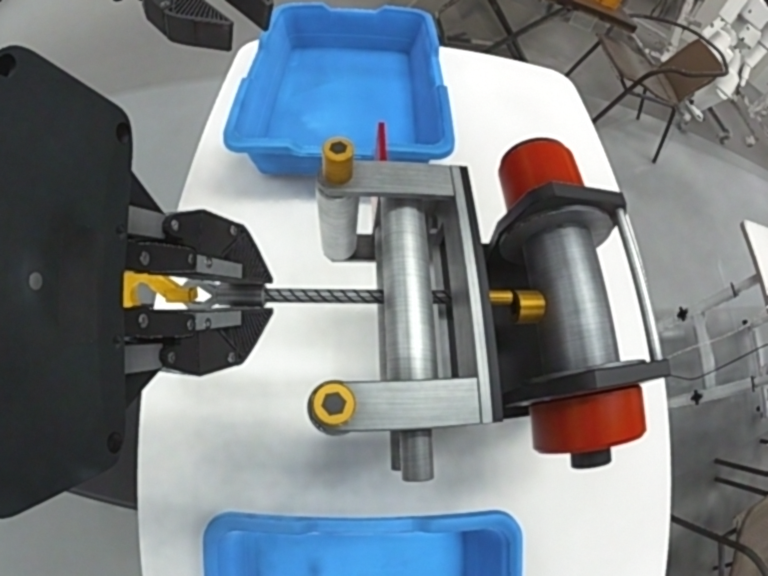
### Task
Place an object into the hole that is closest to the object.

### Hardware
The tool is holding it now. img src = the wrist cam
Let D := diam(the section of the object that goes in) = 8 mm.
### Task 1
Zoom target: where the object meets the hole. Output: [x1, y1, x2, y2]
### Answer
[460, 250, 560, 350]
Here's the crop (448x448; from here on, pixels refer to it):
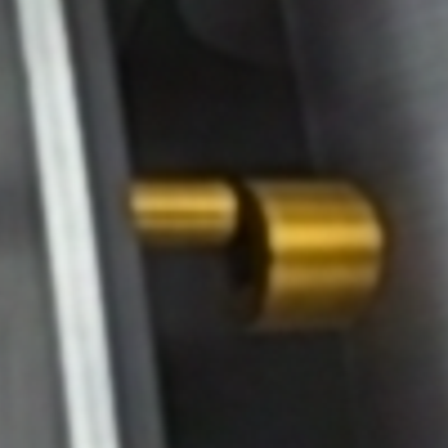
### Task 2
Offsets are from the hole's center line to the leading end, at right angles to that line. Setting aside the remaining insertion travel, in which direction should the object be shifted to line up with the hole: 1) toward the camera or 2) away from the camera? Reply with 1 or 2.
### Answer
2
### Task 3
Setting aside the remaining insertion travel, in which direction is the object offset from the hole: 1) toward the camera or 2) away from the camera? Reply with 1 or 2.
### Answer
1
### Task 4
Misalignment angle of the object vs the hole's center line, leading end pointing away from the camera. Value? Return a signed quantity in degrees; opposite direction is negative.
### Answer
0
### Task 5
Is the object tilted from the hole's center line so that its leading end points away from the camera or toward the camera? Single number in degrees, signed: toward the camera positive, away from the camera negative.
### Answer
0
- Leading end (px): (225,213)
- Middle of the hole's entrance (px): (239,256)
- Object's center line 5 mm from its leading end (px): (191,213)
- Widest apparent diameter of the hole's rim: 69 px
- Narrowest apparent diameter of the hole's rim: 29 px
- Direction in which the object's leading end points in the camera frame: [0.99, 0.01, 0.10]
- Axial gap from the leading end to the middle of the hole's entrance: 4.2 mm
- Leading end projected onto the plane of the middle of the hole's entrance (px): (253,213)
